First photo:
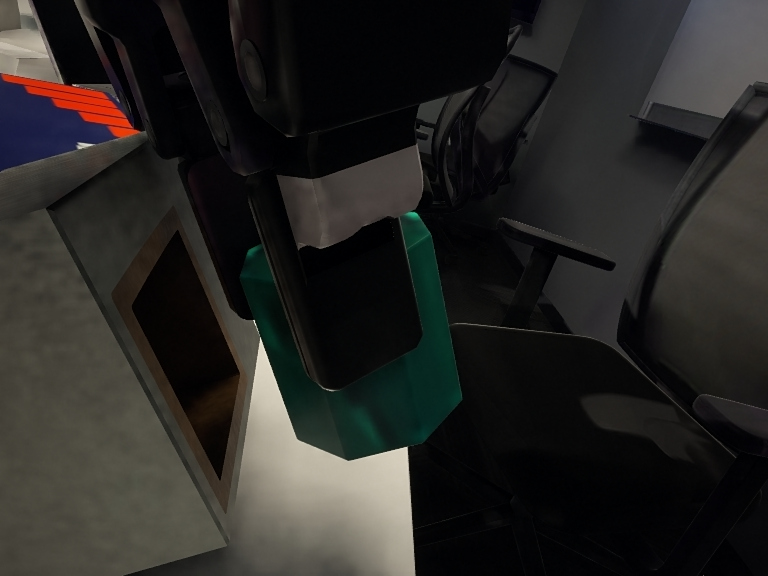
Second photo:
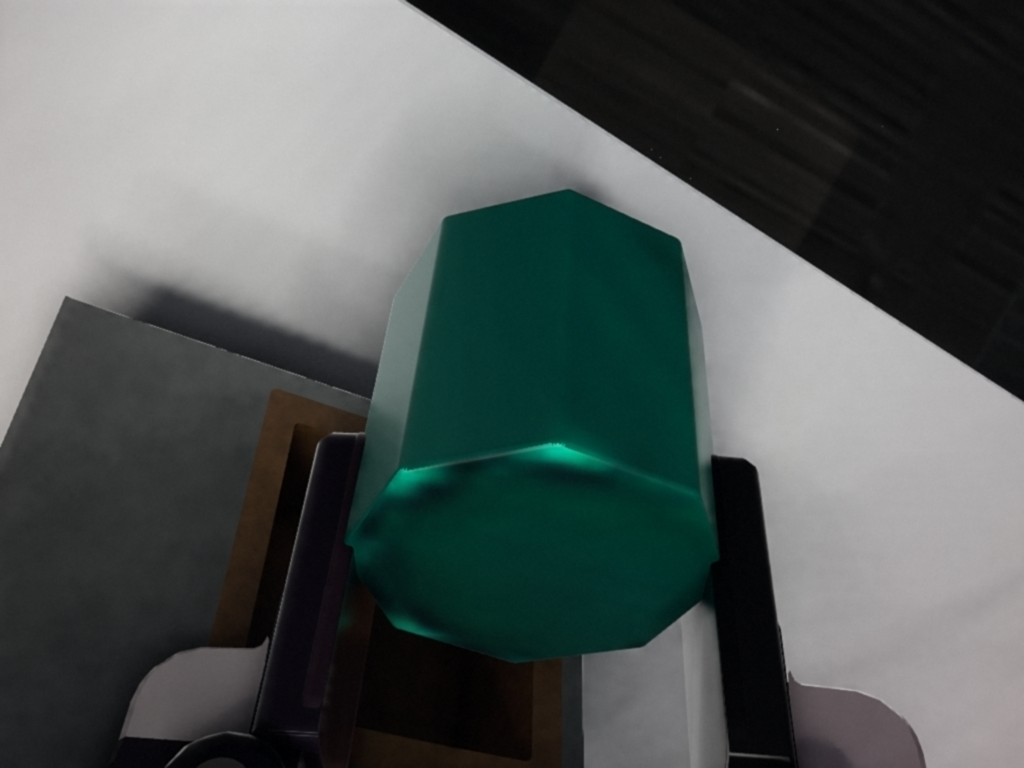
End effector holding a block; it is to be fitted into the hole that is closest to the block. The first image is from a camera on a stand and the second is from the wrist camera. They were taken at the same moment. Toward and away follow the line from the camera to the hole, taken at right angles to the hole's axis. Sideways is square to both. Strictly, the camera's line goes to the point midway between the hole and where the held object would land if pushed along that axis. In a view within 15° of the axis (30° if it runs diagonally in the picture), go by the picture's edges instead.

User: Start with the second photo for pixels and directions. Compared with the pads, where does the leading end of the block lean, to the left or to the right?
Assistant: left

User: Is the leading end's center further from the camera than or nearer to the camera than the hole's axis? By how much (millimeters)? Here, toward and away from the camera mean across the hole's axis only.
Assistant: further, 4.3 mm

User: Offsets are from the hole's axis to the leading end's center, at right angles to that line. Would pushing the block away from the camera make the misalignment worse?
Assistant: Yes

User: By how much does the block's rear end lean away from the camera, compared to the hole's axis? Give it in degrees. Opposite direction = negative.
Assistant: 1

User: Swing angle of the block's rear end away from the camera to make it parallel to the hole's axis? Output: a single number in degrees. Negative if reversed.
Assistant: -1

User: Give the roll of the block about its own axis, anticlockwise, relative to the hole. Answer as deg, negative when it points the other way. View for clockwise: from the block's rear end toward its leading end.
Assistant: -3

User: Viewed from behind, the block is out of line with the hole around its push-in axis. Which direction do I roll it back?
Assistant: Counterclockwise

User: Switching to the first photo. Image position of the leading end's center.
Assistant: (272, 345)

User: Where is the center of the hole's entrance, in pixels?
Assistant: (197, 346)

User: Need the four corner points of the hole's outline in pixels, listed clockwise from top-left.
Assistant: (177, 228), (240, 374), (220, 482), (128, 303)

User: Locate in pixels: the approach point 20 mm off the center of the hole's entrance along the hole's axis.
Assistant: (286, 321)

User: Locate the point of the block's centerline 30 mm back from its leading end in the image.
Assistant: (405, 311)

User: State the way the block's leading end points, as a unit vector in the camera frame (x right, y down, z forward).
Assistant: [-0.97, 0.25, -0.02]

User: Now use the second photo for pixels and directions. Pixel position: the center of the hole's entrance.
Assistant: (406, 585)

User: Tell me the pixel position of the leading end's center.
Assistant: (470, 509)

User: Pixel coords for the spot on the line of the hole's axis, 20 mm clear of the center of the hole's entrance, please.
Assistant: (469, 513)

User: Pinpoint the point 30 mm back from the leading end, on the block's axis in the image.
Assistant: (588, 371)

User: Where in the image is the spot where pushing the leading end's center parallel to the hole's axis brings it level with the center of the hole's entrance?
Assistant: (421, 564)

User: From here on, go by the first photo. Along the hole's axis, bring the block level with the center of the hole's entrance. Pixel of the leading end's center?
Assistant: (202, 365)

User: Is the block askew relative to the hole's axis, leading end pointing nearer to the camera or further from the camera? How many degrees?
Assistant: 0°
